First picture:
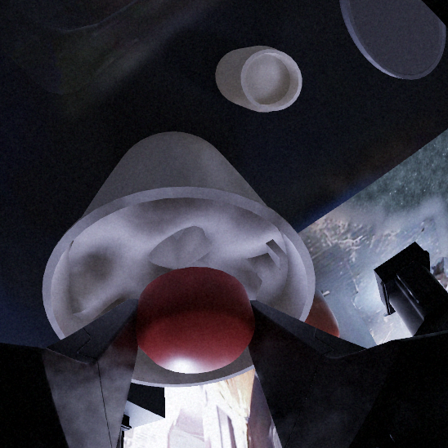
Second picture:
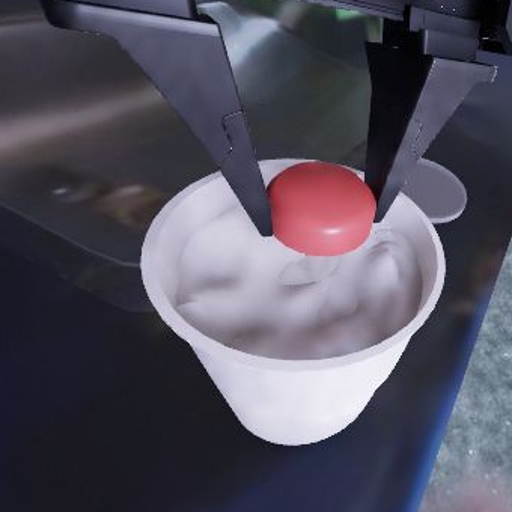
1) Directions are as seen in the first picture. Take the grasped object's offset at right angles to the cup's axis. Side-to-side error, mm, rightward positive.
5 mm
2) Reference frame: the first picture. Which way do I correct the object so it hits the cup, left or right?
left
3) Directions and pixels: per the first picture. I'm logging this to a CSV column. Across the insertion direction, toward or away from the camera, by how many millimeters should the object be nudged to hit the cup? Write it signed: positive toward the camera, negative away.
-8
